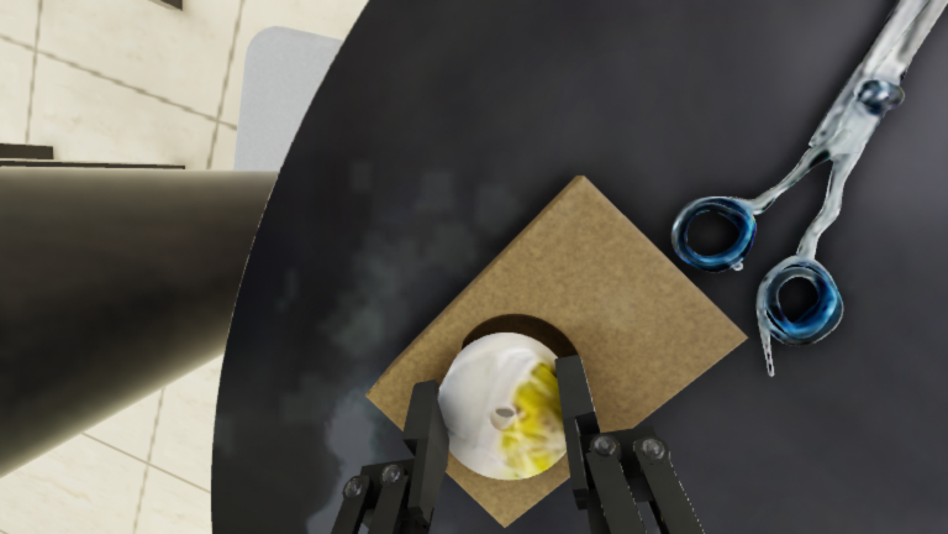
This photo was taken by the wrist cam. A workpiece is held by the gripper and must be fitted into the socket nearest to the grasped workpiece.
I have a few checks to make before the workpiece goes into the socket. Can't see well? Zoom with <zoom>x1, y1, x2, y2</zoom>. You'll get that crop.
<zoom>380, 280, 610, 510</zoom>
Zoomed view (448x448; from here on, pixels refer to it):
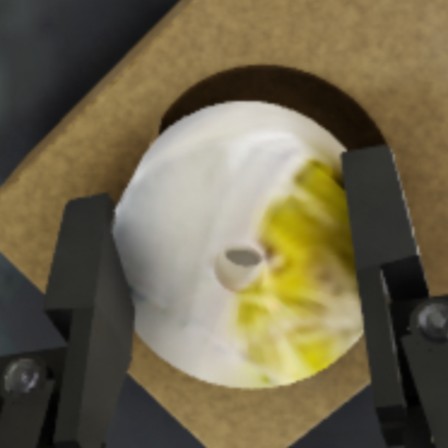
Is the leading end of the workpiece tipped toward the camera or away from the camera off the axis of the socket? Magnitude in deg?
away, 1 deg
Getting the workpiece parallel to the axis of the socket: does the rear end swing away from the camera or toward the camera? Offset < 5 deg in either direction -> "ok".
ok
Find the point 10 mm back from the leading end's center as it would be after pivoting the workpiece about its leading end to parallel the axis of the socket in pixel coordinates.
[245, 244]
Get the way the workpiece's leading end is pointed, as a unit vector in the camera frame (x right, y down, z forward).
[0.16, -0.18, 0.97]
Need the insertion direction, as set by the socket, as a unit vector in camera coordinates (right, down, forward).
[0.16, -0.20, 0.97]
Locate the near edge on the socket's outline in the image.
[287, 65]
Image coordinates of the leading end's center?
[251, 214]
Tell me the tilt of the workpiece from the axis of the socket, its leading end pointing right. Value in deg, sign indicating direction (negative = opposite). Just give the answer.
0
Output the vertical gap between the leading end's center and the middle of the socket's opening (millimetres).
1.1 mm
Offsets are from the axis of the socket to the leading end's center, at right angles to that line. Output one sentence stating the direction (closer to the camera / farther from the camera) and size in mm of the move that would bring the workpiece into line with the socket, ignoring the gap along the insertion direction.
Move it 5.7 mm closer to the camera.
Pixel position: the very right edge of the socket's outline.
[394, 207]
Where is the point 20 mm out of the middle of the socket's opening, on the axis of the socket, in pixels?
[259, 242]
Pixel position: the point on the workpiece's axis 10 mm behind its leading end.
[245, 243]
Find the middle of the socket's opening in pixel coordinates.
[268, 183]
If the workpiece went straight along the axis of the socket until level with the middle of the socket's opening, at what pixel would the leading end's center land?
[251, 211]
